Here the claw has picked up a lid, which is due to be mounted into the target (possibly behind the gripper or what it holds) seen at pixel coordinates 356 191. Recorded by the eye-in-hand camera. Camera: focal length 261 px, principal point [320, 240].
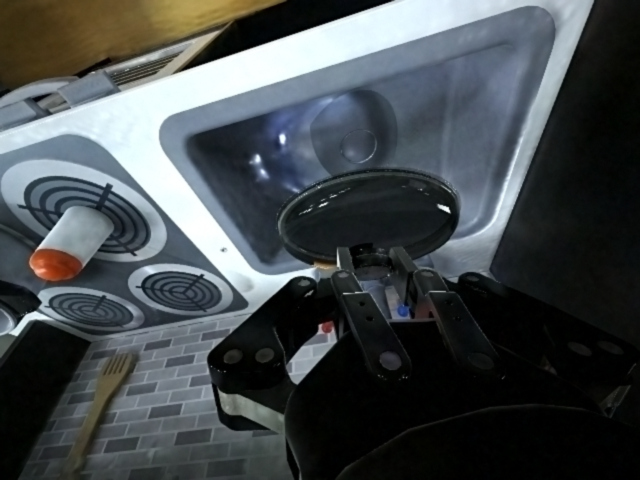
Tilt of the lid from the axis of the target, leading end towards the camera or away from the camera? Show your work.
If it were straight, the lid would be seen about 45° from end-on
It's seen about 62° from end-on
Its rear end leans 62 - 45 = 17° away from the camera, so its leading end points towards the camera
=> Towards
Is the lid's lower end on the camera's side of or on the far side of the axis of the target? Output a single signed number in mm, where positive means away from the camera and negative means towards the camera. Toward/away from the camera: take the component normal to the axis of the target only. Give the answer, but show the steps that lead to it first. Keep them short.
Leading end at [364, 224], target at [356, 191]
Gap along the axis ≈ 50.8 mm
Pushed straight in, it lands at [353, 181]
Its miss has a component of 9.5 px towards the camera
Scale that way ≈ 0.97 px/mm
Offset = 9.5 / 0.97 = 9.8 mm
=> -9.8
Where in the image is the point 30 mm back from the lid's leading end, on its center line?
[369, 265]
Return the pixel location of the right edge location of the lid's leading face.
[458, 209]
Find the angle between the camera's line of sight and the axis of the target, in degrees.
38 degrees
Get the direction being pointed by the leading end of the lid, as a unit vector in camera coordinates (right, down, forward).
[-0.03, -0.90, 0.43]
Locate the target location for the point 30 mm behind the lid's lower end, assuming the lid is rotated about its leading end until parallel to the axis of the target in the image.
[372, 258]
